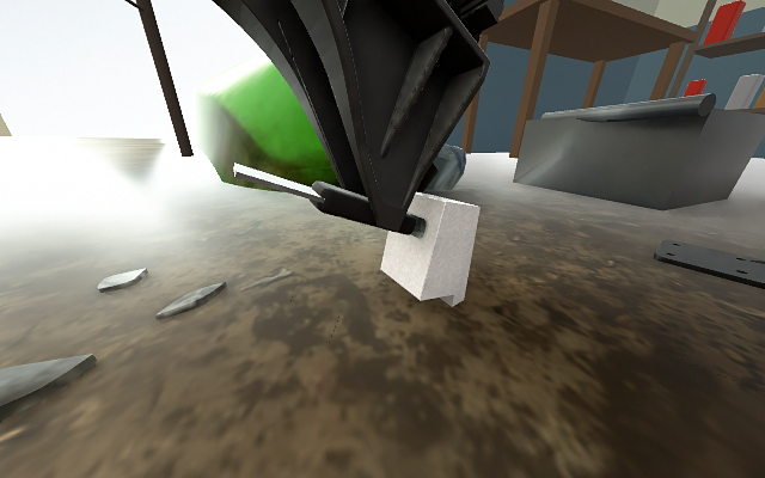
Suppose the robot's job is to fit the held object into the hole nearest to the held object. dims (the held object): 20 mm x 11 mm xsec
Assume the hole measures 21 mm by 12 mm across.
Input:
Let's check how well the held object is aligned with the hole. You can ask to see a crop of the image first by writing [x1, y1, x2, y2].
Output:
[300, 110, 500, 310]
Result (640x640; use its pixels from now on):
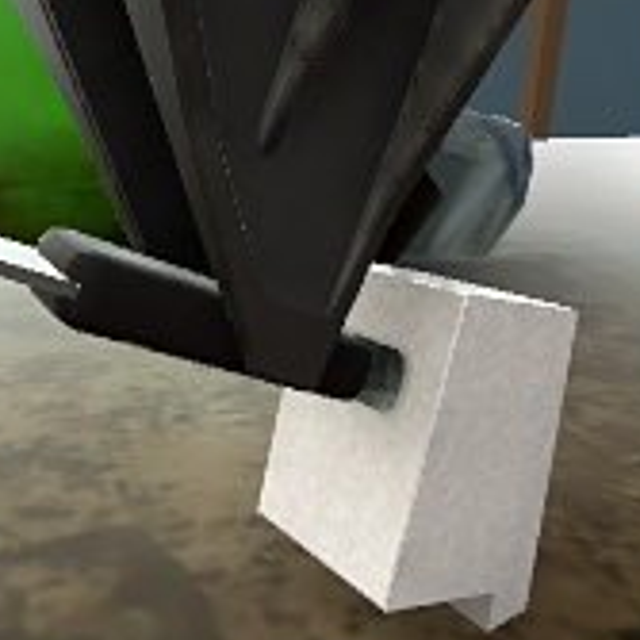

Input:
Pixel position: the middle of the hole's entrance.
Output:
(363, 370)

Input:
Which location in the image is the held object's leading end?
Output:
(343, 362)

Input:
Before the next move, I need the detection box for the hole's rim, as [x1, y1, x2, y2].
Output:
[326, 330, 404, 412]

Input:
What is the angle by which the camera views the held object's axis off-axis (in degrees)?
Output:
48°

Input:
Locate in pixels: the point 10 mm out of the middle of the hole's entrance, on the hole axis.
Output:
(322, 367)

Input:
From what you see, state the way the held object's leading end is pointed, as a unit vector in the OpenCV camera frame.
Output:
[0.78, 0.18, 0.60]

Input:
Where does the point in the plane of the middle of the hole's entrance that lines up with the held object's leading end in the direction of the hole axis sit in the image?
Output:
(374, 364)

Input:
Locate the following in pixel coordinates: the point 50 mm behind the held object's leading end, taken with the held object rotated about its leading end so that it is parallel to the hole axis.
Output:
(74, 342)

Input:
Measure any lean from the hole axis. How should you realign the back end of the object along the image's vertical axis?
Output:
Tilt it down

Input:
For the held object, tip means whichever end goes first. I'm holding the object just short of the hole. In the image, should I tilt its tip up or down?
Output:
Up

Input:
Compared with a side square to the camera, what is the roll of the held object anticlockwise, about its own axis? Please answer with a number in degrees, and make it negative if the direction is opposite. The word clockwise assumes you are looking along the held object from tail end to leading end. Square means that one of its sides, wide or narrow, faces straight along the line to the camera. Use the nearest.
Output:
-9

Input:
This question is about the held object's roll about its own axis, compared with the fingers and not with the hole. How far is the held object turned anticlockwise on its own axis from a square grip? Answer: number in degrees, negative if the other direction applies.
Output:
-10

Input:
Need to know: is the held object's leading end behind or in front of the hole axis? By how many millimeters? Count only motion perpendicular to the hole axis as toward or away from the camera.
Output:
In front, 2.9 mm

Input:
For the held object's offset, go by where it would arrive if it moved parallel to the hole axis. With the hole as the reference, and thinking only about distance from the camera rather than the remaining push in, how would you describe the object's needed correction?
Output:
Further from the camera

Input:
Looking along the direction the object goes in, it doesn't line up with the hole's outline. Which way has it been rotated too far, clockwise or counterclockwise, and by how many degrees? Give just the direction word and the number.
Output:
clockwise 5

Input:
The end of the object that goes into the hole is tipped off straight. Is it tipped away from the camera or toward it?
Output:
away

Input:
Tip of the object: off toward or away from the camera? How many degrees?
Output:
Away, 2°

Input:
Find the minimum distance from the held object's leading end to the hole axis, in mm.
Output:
3.2 mm
